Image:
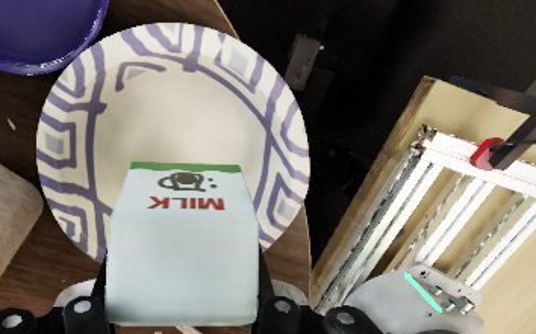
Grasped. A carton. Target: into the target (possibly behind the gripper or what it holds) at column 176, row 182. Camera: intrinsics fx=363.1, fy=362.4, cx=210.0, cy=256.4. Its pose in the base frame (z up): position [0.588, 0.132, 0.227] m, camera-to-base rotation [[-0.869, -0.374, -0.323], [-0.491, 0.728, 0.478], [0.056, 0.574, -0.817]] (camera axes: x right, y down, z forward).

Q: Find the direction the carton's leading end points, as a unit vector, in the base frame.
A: [0.00, -0.01, -1.00]

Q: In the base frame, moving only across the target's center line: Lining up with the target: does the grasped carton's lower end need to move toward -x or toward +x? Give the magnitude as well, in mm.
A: +x, 5.1 mm

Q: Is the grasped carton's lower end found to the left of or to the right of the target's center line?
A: right

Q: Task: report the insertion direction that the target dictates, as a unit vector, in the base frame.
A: [0.00, 0.00, -1.00]

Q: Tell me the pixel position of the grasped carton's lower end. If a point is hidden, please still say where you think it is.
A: (185, 209)

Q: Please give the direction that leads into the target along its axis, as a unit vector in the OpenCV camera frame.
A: [-0.06, -0.57, 0.82]

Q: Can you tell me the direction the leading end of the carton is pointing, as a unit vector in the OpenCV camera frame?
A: [-0.05, -0.58, 0.81]

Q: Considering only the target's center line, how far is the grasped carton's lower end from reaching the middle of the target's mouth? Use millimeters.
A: 29.7 mm

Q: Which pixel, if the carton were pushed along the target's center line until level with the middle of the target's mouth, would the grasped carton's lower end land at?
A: (185, 185)
